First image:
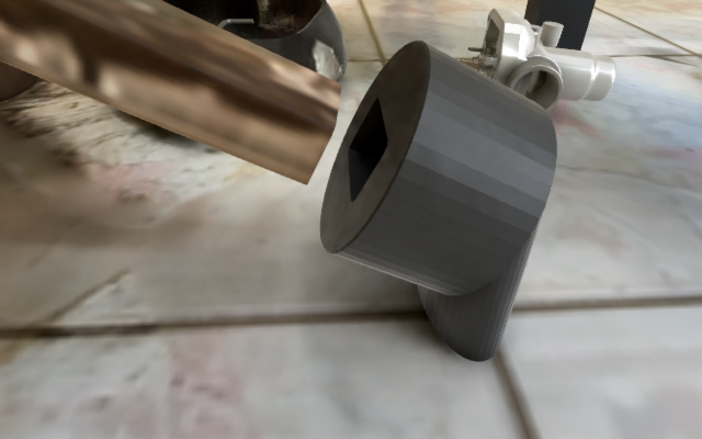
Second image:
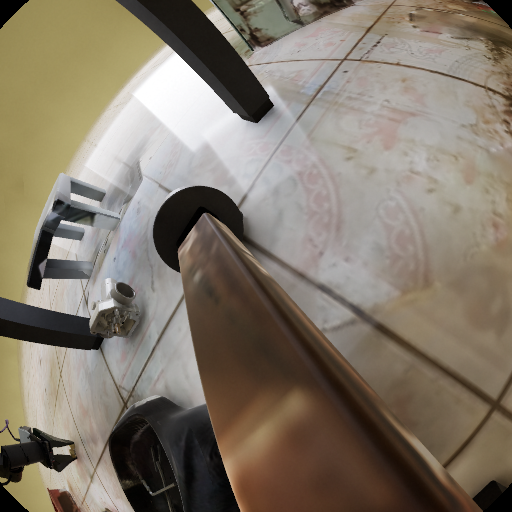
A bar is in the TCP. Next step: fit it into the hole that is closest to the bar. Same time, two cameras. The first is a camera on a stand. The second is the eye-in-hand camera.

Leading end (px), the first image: (325, 132)
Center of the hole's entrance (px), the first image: (365, 147)
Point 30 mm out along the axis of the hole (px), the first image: (277, 108)
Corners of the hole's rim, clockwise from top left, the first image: (378, 94), (389, 145), (351, 206), (347, 149)
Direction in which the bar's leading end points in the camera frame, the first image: [0.90, 0.37, 0.23]
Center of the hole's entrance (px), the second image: (199, 233)
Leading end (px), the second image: (202, 239)
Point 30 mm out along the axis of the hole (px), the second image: (205, 242)
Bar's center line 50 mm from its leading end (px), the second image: (215, 269)
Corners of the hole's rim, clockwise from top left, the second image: (200, 204), (224, 220), (199, 259), (174, 245)
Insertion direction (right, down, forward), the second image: [-0.36, -0.31, 0.88]
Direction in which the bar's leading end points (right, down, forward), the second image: [-0.34, -0.37, 0.87]
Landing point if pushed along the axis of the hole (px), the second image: (200, 235)
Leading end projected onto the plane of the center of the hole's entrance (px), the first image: (362, 148)

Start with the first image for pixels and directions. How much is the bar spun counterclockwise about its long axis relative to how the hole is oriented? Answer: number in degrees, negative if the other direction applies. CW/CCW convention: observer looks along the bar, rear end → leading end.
-2

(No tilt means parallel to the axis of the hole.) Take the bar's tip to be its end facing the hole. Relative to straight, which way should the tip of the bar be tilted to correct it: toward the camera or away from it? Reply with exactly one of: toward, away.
away

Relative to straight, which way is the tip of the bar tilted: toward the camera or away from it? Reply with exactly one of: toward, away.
toward

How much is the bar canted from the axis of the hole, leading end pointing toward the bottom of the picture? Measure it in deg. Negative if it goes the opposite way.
0

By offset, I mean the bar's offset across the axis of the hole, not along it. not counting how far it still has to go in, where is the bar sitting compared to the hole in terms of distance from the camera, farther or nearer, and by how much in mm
farther, 2 mm
